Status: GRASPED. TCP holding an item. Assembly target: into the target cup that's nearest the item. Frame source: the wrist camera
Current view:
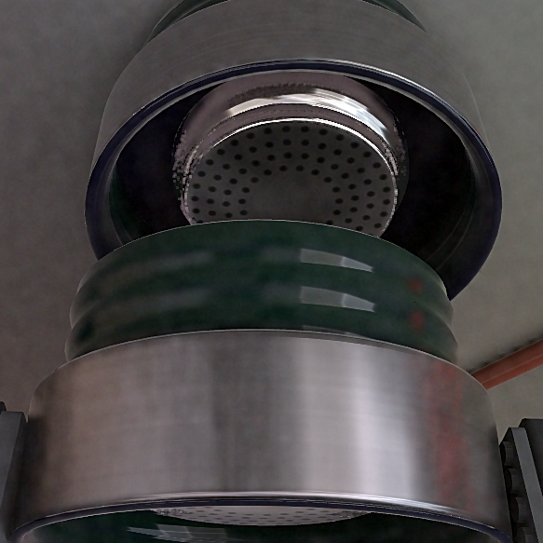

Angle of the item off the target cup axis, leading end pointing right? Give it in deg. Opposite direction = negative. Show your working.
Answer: Leading end at (261, 309)
30 mm back along its center line: (260, 501)
If it were straight, that would be at (261, 482)
The difference has a component of 2.7 px left
At about 7.13 px/mm, that's 2.7 / 7.13 = 0.4 mm
Its rear end leans asin(0.4 / 30) = 1° that way, so its leading end points right
Answer: +1
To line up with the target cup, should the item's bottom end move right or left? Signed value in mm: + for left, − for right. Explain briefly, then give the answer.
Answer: Leading end at (261, 309), target cup at (291, 232)
Gap along the axis ≈ 9.5 mm
Pushed straight in, it lands at (260, 265)
Its miss has a component of 31.5 px left
Scale that way ≈ 5.94 px/mm
Offset = 31.5 / 5.94 = 5.3 mm
Answer: -5.3
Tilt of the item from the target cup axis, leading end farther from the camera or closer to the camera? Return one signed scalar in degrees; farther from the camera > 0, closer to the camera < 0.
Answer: -15
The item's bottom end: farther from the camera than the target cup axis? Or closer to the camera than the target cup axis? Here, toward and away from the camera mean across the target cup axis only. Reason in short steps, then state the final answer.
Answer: Leading end at (261, 309), target cup at (291, 232)
Gap along the axis ≈ 9.5 mm
Pushed straight in, it lands at (260, 265)
Its miss has a component of 31.9 px farther from the camera
Scale that way ≈ 4.04 px/mm
Offset = 31.9 / 4.04 = 7.9 mm
Answer: farther
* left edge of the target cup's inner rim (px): (96, 236)
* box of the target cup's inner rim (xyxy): [98, 71, 489, 349]
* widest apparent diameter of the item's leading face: 369 px
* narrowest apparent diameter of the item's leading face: 154 px
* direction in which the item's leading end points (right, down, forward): [0.01, -0.84, 0.54]
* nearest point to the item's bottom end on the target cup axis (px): (293, 276)
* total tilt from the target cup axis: 15°
